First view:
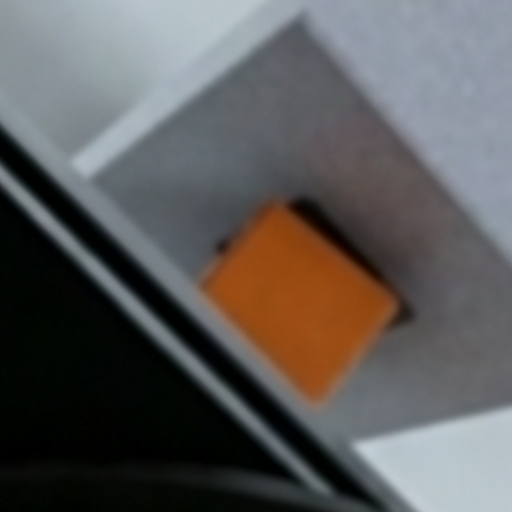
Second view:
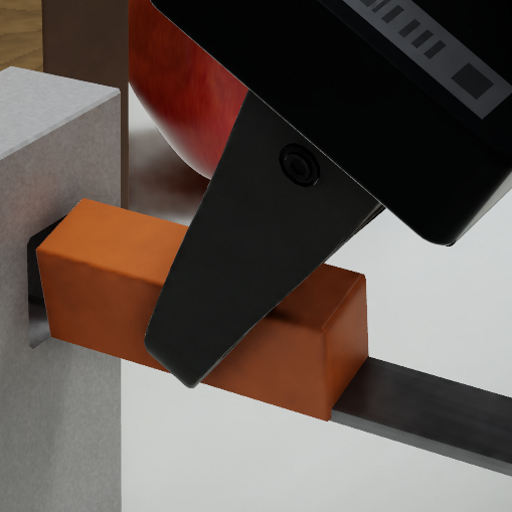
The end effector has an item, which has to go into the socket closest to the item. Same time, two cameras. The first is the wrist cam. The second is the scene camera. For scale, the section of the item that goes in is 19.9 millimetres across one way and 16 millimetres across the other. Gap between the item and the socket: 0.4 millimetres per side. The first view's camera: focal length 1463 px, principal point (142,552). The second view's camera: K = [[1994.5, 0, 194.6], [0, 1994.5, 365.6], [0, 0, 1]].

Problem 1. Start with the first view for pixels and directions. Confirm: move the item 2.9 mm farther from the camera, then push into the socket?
No. Turn the item 15° clockwise, as seen from its rear end. Then make that move, and slide it straight in.
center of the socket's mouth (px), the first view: (311,280)
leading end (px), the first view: (309,285)
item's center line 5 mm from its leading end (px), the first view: (280,319)
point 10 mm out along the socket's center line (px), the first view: (256,347)
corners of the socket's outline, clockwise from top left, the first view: (211,246), (308,193), (421,317), (313,355)
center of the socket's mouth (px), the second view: (55,278)
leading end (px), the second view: (64,267)
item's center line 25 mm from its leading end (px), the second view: (194,304)
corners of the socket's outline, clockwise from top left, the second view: (26,239), (81,205), (82,314), (29,351)
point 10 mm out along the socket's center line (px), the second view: (105,291)
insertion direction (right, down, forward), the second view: [-0.87, -0.24, 0.43]
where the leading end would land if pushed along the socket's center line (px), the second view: (53,264)
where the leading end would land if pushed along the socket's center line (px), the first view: (321,269)
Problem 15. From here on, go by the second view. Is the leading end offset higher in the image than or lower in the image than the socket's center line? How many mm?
2.2 mm higher
